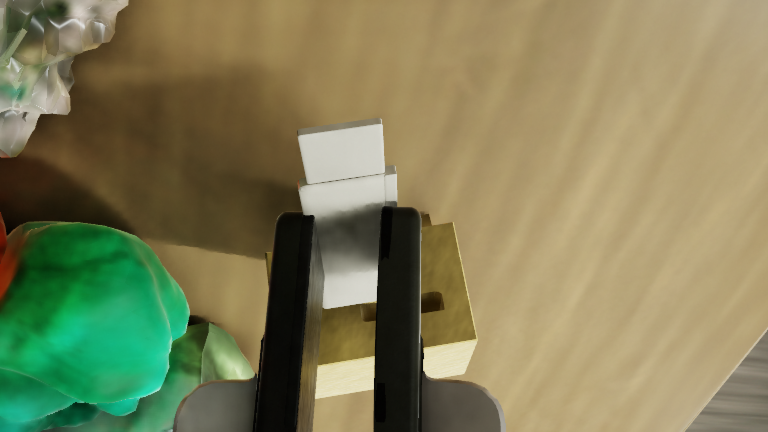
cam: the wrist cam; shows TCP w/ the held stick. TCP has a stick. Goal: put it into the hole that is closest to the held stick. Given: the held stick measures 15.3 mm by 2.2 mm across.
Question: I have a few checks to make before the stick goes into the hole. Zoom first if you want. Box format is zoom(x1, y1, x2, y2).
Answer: zoom(260, 160, 510, 410)
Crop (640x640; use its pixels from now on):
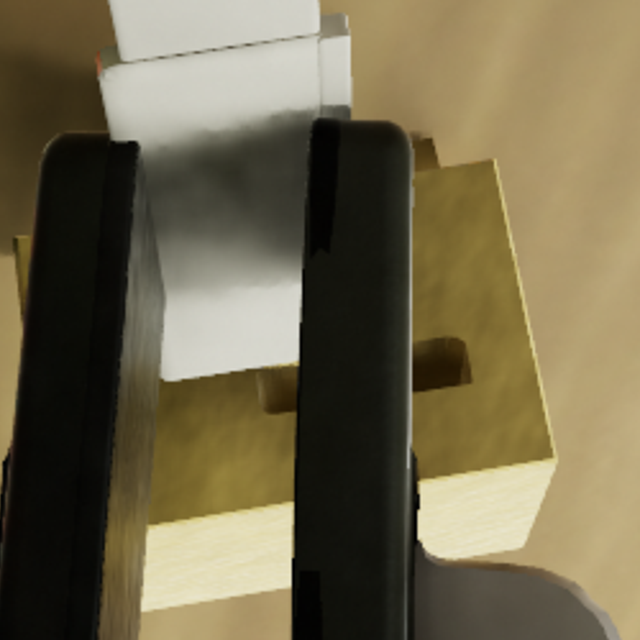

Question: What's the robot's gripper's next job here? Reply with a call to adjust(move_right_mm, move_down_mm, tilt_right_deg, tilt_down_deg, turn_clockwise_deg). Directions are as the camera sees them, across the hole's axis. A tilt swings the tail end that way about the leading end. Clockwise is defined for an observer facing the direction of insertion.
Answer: adjust(8.4, 0.0, -1, 11, 0)

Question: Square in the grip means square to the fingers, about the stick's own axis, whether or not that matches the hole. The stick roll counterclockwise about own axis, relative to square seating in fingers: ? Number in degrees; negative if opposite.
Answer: +11

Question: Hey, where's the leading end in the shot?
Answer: [255, 358]

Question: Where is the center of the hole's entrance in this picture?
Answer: [363, 375]

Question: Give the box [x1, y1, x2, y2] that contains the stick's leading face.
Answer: [157, 331, 353, 386]

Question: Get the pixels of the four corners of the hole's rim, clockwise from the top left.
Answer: [254, 368], [463, 333], [473, 383], [262, 418]

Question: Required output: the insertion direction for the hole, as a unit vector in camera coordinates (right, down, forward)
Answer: [0.04, 0.35, 0.94]

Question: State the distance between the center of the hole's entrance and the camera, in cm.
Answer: 16.0 cm

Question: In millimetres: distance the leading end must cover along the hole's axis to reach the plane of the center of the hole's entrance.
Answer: Hard to tell when looking along the axis: probably 0 to 16 mm. A side view would settle it.

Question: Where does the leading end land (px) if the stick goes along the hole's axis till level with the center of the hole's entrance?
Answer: [260, 377]
